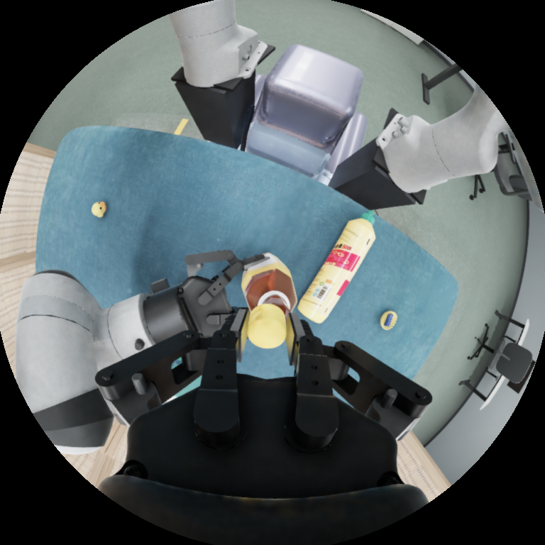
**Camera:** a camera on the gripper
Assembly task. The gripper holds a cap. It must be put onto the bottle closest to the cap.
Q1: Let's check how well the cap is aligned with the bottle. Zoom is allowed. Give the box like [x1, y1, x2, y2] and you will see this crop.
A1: [220, 260, 320, 360]
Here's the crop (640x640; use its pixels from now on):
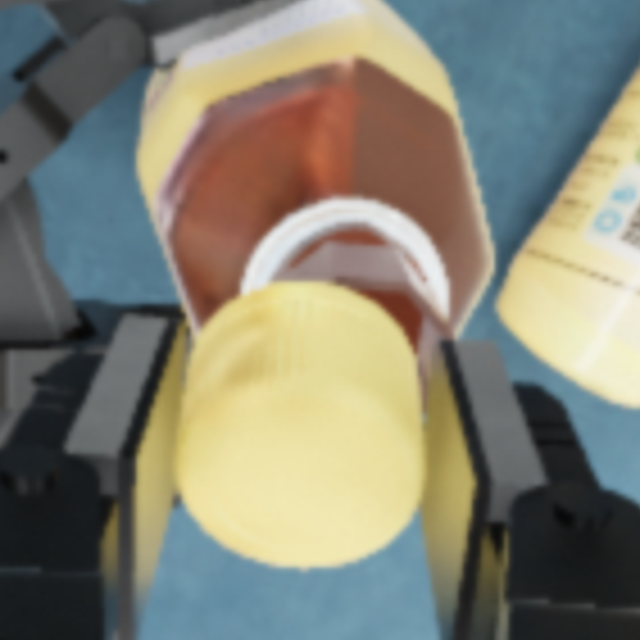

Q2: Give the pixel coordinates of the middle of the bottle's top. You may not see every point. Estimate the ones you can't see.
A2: (361, 363)

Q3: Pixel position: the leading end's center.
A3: (307, 380)

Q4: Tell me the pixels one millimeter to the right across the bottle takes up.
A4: 7.8

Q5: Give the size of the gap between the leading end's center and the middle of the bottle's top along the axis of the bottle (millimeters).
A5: 3.9

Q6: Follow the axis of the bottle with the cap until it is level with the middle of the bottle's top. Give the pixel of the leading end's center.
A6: (305, 367)

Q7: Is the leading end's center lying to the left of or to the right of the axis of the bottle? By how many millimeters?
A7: 7.1 mm left

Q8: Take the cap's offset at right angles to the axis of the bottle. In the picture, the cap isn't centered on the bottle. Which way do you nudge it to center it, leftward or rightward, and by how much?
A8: Rightward, 7.1 mm

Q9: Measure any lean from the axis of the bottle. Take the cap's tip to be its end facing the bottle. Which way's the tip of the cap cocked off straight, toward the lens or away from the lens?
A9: Toward

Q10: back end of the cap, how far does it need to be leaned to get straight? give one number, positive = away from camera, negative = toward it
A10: -10°

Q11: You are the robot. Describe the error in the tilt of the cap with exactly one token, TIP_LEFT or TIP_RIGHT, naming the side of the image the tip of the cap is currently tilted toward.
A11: TIP_RIGHT

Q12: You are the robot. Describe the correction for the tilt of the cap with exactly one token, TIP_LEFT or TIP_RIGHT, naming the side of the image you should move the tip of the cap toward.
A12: TIP_LEFT
